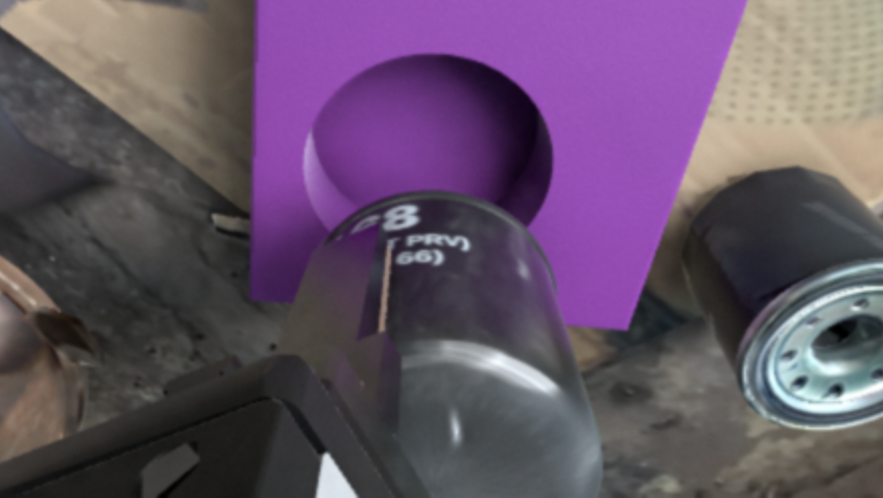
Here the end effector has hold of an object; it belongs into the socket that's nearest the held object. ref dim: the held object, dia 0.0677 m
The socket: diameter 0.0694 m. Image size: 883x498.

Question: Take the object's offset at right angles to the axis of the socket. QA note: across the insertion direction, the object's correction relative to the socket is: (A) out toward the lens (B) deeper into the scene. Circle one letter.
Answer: A
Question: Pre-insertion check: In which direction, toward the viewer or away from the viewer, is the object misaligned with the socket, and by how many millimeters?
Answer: Away from the viewer, 26.5 mm
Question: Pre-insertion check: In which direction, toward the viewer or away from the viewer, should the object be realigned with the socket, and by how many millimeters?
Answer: Toward the viewer, 26.5 mm
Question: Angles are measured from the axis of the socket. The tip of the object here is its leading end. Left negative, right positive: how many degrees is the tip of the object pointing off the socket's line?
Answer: 2°
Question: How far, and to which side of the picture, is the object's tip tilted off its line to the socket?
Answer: 2° to the right
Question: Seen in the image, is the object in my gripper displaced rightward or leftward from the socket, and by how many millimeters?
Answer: Leftward, 2.5 mm
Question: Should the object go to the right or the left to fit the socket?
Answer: It should go to the right.
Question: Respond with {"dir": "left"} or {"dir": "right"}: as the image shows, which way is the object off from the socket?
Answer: {"dir": "left"}
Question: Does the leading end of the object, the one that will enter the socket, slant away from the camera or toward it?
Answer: away
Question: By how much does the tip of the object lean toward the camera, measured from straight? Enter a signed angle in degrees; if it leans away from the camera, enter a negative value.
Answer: -8°
